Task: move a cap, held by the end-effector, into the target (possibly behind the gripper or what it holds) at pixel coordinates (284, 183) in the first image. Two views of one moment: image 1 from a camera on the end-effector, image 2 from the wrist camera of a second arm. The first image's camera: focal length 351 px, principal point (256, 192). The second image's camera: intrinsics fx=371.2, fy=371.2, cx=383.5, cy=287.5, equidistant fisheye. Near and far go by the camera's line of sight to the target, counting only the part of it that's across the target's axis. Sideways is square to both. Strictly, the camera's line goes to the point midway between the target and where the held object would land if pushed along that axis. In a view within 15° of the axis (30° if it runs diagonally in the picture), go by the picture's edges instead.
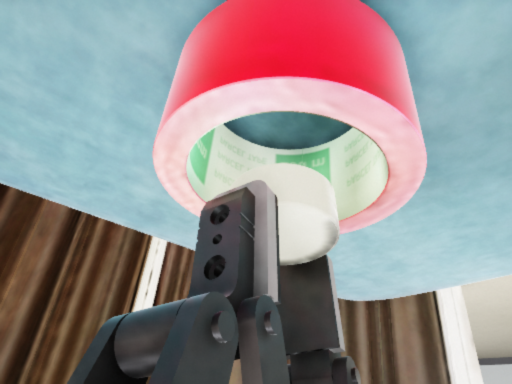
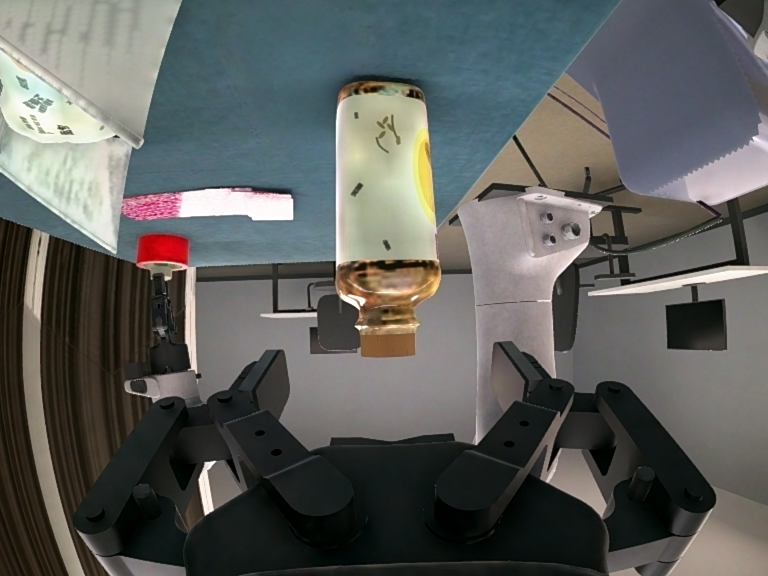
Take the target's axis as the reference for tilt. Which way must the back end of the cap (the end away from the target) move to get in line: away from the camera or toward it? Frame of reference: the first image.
Away from the camera

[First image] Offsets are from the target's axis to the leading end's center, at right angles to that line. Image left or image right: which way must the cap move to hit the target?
Image right

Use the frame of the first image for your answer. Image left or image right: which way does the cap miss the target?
Image left

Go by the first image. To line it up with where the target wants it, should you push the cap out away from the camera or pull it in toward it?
Pull in

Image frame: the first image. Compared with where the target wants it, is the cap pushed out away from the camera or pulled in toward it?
Pushed out

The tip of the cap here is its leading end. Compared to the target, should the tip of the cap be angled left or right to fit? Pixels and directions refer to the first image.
Right.

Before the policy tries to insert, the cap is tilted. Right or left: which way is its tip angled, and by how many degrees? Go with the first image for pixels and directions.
Left, 3 degrees

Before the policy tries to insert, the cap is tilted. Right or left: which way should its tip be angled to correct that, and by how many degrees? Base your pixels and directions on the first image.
Right, 3 degrees
